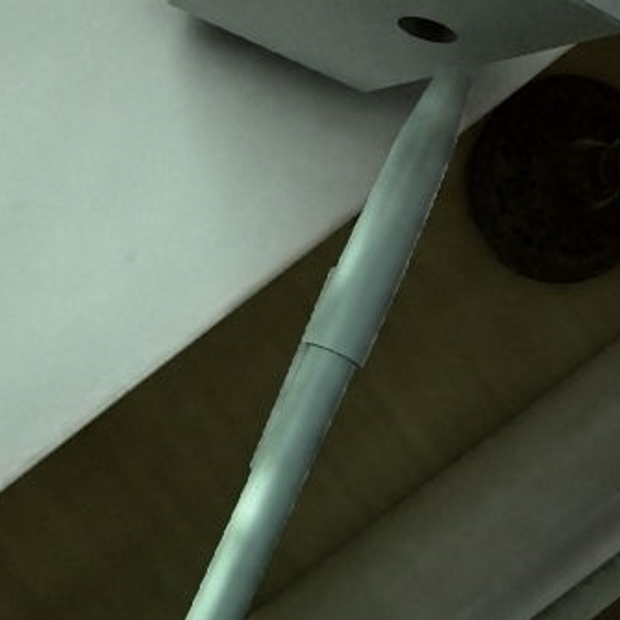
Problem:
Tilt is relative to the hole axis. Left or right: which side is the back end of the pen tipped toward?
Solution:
Left

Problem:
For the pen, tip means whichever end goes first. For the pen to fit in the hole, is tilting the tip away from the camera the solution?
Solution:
No

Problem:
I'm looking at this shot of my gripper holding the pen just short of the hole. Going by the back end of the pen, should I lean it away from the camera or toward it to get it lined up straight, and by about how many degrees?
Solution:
Away from the camera, 9°

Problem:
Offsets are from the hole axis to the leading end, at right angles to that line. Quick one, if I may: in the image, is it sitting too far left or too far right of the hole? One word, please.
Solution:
right

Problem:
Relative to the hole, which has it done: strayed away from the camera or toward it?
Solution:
toward

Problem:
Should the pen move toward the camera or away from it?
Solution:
away

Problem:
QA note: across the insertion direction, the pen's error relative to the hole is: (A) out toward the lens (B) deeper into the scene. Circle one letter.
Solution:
A
